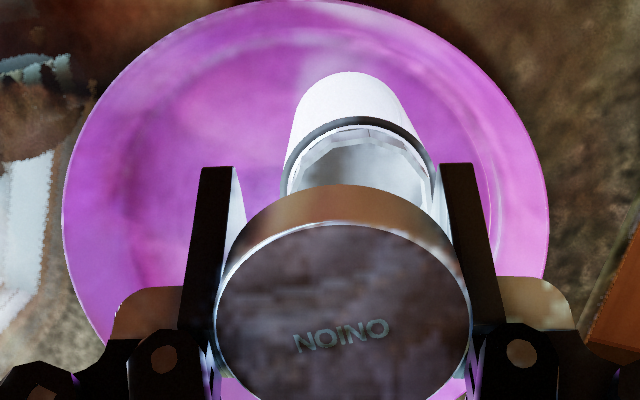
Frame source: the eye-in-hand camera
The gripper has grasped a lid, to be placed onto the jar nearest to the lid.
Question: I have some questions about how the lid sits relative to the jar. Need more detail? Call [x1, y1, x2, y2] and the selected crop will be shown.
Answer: [160, 10, 550, 400]
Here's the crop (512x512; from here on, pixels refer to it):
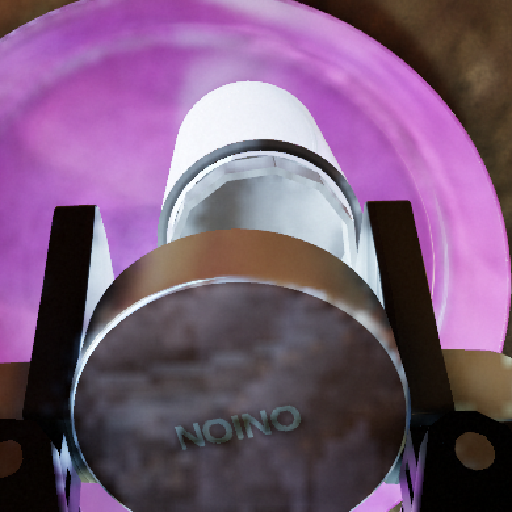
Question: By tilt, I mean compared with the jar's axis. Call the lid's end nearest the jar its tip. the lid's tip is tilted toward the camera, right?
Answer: yes
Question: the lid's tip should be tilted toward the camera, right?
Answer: no
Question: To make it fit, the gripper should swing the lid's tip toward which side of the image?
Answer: Left
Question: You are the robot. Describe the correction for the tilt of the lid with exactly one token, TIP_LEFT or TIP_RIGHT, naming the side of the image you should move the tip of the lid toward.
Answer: TIP_LEFT
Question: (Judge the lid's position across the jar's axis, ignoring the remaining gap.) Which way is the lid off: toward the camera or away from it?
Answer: Toward the camera, 3 mm.
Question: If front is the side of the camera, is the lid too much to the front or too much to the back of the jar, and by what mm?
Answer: Too much to the front, 3 mm.
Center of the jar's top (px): [262, 260]
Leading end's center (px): [238, 366]
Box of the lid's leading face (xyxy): [83, 228, 394, 481]
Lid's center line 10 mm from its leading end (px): [238, 412]
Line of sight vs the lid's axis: 36 degrees
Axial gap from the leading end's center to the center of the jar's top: 48 mm
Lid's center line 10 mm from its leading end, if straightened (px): [240, 403]
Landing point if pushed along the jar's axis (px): [232, 248]
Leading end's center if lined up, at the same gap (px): [279, 381]
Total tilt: 8 degrees
